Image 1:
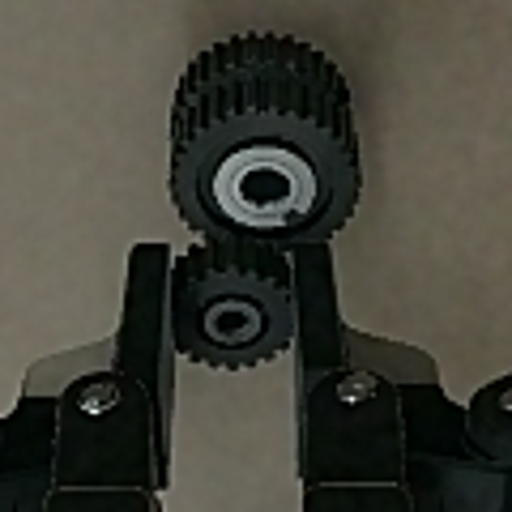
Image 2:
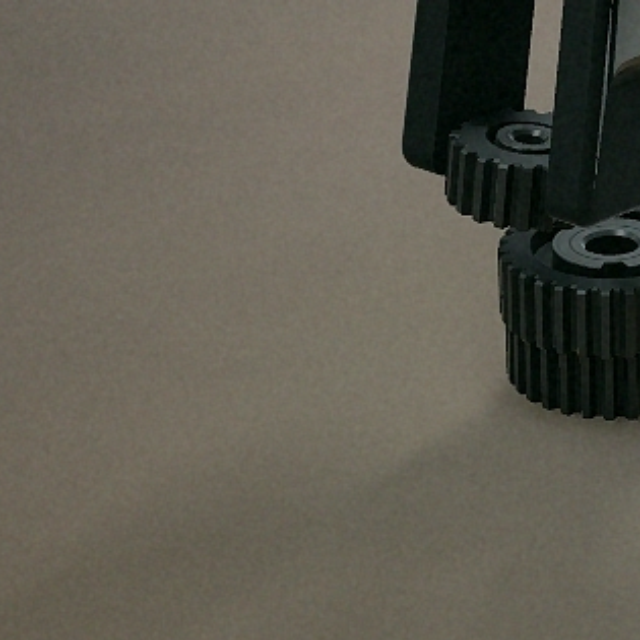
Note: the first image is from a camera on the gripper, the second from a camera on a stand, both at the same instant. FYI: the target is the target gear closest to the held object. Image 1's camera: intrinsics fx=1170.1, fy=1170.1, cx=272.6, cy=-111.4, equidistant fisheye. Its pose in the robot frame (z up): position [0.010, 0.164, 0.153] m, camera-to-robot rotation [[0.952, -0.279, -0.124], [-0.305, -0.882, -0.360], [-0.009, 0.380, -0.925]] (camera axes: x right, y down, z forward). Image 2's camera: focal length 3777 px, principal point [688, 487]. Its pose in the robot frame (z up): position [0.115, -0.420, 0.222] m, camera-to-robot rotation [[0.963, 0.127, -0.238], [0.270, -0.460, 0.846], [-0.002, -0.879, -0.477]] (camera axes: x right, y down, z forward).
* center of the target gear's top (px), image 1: [264, 187]
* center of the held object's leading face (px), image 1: [230, 286]
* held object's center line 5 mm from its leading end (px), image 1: [231, 304]
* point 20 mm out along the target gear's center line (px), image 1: [262, 265]
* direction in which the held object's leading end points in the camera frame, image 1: [-0.07, -0.31, 0.95]
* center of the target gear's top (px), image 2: [611, 242]
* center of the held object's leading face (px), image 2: [523, 200]
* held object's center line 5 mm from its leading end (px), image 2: [526, 167]
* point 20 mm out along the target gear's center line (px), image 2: [609, 112]
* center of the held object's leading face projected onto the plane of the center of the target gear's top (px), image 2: [525, 266]
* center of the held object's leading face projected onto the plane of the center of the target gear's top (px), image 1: [232, 248]
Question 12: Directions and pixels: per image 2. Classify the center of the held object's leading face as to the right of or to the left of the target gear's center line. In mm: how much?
left, 12.3 mm
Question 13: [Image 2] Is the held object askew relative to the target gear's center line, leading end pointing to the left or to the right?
left
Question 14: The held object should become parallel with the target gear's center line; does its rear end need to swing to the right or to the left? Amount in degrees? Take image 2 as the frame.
left, 6°
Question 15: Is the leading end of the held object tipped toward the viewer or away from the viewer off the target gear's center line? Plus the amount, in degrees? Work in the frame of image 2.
toward, 1°
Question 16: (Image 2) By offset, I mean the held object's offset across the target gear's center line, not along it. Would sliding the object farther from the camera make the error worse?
No
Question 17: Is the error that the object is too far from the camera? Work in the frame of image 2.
No
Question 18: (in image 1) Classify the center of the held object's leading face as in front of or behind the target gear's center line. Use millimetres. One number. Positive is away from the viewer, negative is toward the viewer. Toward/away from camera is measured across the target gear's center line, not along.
13.6
